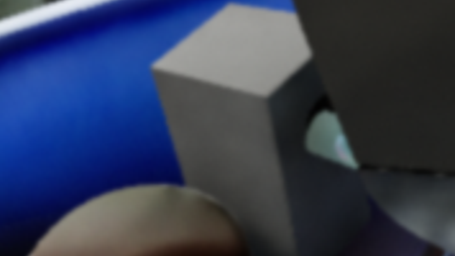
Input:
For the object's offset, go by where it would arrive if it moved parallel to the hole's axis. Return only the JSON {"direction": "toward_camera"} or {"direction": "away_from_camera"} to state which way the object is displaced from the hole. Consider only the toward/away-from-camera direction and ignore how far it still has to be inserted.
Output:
{"direction": "toward_camera"}
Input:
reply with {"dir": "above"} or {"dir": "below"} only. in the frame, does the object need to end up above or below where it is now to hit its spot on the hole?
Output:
{"dir": "above"}
